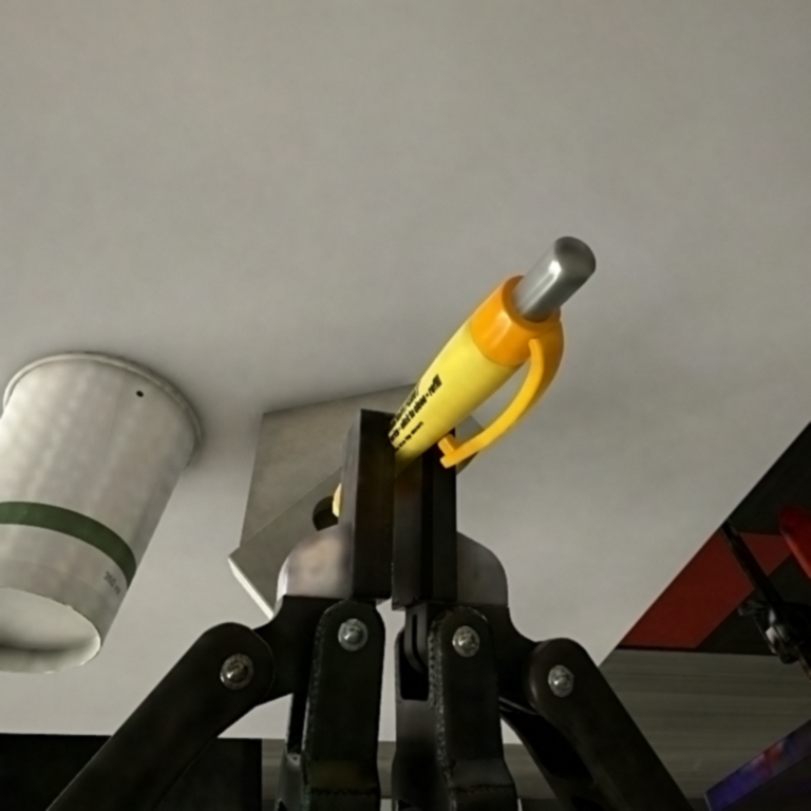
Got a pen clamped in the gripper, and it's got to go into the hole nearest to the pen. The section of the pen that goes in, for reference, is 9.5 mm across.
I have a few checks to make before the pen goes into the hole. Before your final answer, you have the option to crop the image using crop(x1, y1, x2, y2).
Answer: crop(280, 470, 400, 590)
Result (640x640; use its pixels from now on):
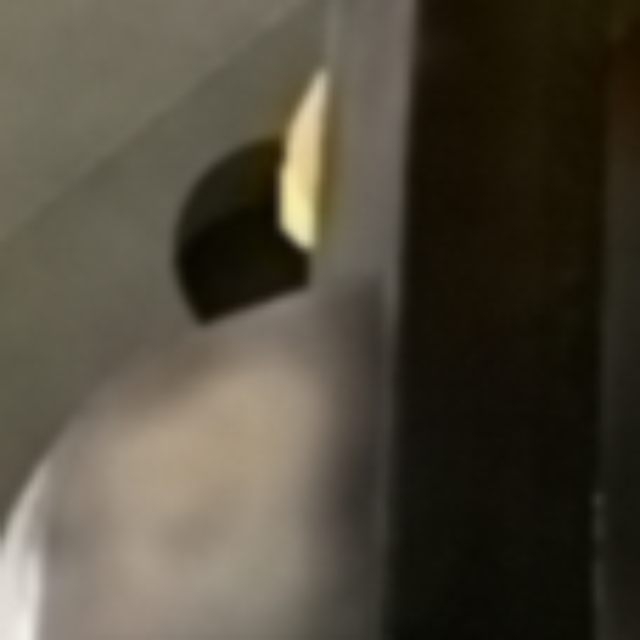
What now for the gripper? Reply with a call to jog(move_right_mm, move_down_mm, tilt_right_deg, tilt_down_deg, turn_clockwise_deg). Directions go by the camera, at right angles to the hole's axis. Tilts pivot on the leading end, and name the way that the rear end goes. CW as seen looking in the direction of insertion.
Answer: jog(-0.1, -2.9, -6, -3, 0)
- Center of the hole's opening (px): (291, 248)
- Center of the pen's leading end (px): (316, 215)
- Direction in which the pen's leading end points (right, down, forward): [-0.29, 0.36, 0.89]
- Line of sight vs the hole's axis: 15 degrees
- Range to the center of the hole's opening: 21.5 cm
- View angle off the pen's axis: 16 degrees
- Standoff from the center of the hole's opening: 19.0 mm
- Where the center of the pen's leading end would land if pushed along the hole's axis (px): (290, 293)
